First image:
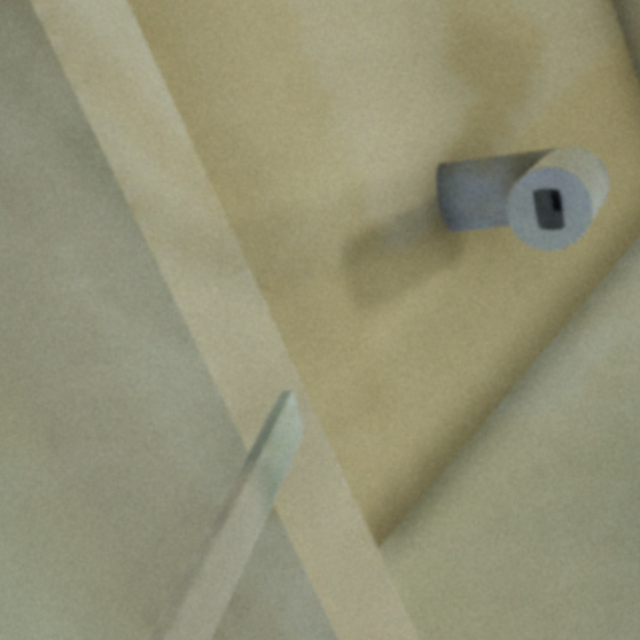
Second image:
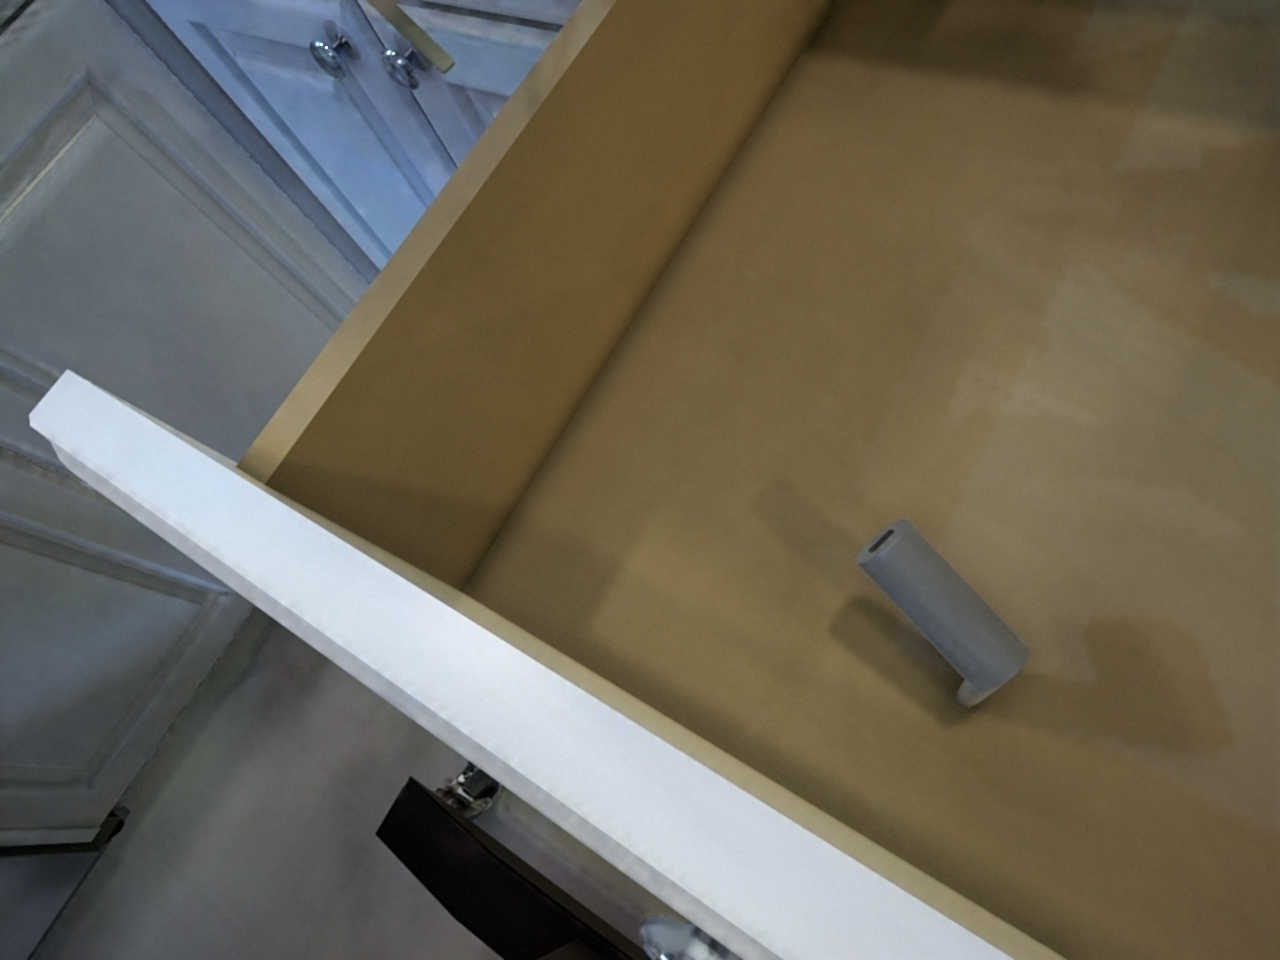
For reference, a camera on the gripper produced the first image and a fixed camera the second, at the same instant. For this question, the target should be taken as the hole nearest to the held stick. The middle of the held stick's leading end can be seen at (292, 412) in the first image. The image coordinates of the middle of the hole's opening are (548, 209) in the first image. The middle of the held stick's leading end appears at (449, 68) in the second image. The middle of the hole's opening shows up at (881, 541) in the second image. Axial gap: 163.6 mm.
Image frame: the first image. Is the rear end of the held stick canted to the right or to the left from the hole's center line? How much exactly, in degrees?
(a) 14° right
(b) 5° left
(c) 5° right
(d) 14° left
c

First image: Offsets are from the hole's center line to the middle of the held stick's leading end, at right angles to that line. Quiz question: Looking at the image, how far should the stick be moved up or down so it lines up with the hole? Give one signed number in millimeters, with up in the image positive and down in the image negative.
-3.2 mm

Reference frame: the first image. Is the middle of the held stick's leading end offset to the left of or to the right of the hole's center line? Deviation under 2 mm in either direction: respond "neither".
Left

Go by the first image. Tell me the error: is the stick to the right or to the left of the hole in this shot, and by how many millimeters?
To the left, 4.5 millimeters

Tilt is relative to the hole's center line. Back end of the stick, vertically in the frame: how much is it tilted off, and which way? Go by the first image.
3°, down

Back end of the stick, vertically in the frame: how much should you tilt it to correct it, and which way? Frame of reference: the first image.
3°, up
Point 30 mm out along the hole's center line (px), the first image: (528, 232)
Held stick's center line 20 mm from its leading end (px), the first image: (246, 492)
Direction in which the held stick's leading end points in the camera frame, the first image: [0.22, -0.27, 0.94]
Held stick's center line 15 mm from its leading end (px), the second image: (406, 26)
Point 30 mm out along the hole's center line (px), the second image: (797, 452)
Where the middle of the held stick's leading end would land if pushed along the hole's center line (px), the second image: (886, 530)
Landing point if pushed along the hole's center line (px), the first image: (525, 191)

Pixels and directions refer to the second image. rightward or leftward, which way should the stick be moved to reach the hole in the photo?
leftward
